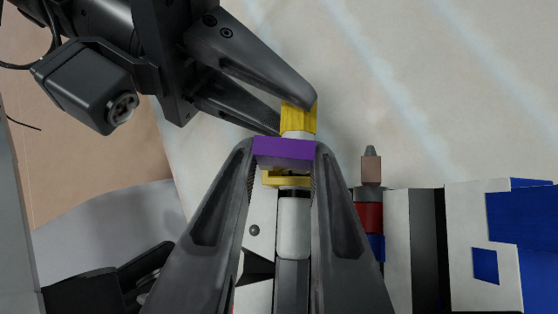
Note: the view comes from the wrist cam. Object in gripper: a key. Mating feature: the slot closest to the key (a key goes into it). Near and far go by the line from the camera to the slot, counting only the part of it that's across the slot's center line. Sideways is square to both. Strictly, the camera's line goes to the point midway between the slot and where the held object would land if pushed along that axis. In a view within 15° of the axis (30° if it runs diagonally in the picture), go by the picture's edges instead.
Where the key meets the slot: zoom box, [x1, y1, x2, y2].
[210, 90, 360, 240]
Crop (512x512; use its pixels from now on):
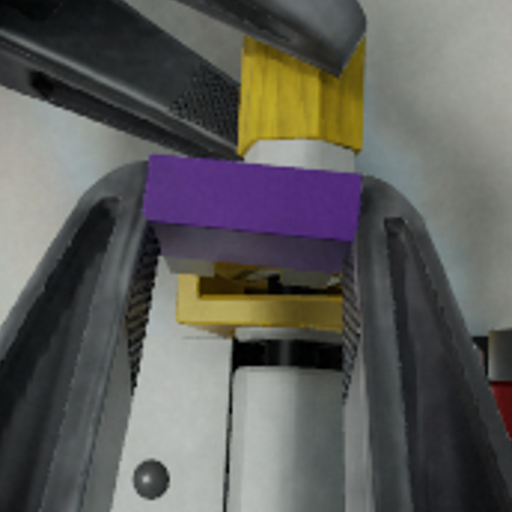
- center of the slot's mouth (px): (271, 279)
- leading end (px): (248, 272)
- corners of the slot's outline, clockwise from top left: (199, 259), (349, 260), (347, 300), (197, 298)
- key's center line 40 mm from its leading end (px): (252, 202)
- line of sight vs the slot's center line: 18°
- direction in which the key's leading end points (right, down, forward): [0.00, 0.24, 0.97]
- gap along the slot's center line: 6.0 mm
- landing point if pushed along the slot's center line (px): (259, 278)
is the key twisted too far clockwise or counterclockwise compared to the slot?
clockwise
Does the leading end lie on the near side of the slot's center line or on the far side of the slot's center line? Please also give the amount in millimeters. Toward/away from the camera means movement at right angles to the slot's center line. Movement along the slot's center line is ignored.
far side, 1.9 mm
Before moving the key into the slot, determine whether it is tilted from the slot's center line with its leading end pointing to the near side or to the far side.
far side
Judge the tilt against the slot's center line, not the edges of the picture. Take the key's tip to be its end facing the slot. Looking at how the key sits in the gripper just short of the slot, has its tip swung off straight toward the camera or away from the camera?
Its tip has swung 14° away from the camera.
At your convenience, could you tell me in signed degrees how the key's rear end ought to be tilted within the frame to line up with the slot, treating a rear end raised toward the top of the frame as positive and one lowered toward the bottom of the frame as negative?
-10°
